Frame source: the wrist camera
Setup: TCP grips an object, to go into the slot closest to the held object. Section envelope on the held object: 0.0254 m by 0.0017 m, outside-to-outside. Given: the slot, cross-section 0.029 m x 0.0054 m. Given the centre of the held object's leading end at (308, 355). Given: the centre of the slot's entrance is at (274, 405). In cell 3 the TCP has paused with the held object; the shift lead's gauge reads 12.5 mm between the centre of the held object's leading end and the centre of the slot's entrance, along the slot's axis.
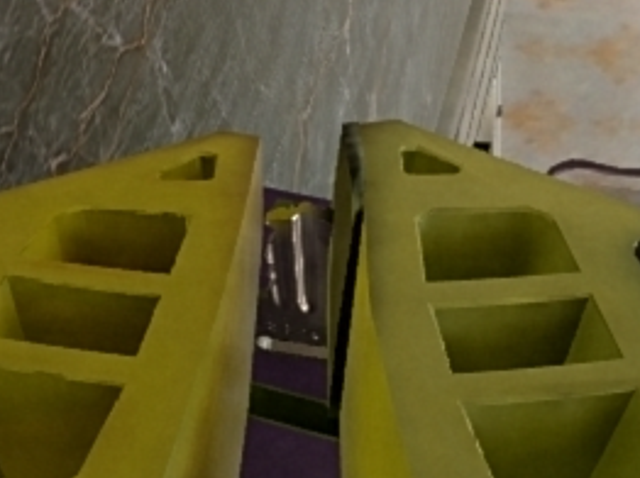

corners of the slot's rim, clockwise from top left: (198, 368), (369, 414), (357, 442), (183, 393)
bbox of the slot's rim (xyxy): [183, 368, 369, 442]
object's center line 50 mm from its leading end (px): (303, 213)
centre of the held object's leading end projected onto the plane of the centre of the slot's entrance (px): (317, 398)
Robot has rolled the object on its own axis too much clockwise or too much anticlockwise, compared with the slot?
anticlockwise
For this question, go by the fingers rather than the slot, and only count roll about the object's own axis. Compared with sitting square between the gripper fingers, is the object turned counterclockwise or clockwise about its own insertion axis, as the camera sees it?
Clockwise
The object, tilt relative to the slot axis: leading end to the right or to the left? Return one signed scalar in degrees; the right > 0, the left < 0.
-2
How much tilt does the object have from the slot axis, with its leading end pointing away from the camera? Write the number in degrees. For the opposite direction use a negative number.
+19
